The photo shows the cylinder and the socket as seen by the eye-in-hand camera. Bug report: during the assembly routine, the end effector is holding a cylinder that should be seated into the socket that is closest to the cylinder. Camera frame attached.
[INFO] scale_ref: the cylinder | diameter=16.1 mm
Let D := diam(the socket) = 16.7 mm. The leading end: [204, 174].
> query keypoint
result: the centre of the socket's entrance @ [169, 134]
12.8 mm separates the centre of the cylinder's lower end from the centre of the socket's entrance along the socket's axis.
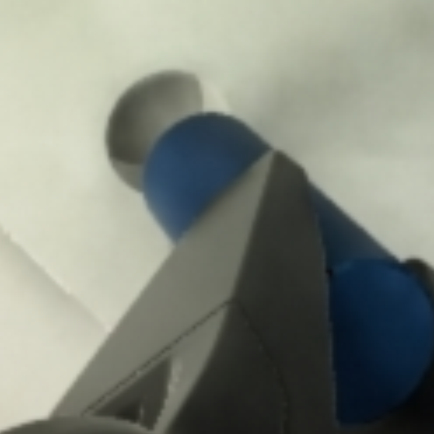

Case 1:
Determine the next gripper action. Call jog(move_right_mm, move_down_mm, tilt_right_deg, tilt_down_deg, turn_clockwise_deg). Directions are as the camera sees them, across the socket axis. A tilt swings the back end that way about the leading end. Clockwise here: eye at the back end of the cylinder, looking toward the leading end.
jog(-1.1, -1.6, -1, -1, 0)
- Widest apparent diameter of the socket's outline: 130 px
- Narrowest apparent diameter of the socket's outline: 118 px
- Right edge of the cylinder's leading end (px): [265, 167]
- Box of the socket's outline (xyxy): [107, 71, 230, 196]
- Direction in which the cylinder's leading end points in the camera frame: [-0.33, -0.13, 0.93]
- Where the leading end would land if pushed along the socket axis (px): [177, 145]
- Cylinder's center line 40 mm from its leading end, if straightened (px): [315, 300]
